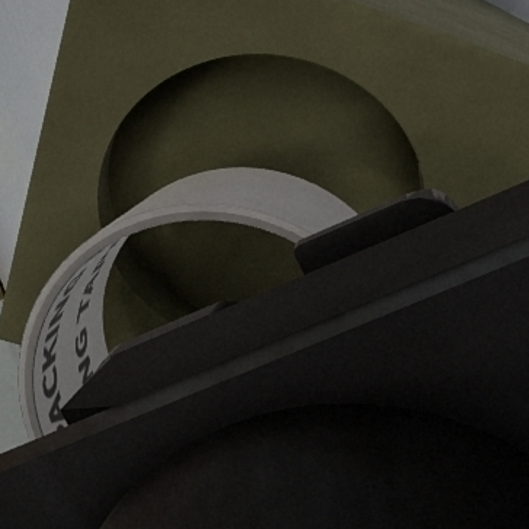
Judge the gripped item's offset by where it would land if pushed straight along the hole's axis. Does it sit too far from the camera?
Yes.
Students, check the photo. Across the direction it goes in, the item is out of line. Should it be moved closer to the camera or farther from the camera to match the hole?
Closer
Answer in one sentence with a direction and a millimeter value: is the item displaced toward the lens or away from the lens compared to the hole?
It is displaced 27 mm away from the lens.
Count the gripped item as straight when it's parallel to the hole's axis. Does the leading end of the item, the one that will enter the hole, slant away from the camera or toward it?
away
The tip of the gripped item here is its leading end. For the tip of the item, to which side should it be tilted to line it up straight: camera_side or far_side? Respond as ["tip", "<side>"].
["tip", "camera_side"]
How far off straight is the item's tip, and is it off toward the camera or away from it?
13.4°, away from the camera
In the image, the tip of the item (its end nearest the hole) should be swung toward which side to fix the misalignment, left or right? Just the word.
left
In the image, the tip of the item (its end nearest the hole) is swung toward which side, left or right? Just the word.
right
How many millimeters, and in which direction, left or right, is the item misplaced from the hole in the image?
1 mm, left
